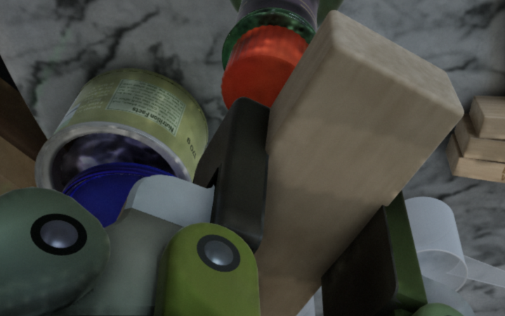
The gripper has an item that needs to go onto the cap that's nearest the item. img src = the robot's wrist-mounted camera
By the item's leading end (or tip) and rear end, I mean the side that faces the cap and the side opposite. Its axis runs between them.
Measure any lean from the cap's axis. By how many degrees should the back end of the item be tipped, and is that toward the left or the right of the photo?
2.0°, toward the left.
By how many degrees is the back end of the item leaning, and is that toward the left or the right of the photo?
2.0°, toward the right.
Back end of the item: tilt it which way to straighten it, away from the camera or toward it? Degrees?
Away from the camera, 2.1°
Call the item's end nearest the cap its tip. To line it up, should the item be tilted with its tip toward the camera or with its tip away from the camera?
Tilt it 2.1° with its tip toward the camera.
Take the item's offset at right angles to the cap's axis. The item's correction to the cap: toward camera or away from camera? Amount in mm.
Toward camera, 2 mm.
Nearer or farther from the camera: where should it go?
nearer
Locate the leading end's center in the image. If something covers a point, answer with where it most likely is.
(290, 185)
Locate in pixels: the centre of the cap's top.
(266, 95)
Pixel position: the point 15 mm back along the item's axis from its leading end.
(289, 234)
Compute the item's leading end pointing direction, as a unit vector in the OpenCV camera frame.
[0.00, -0.57, 0.82]
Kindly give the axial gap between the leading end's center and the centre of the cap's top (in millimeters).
31 mm
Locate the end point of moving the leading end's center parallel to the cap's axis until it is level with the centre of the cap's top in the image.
(295, 105)
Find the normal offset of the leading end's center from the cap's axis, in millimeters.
8 mm
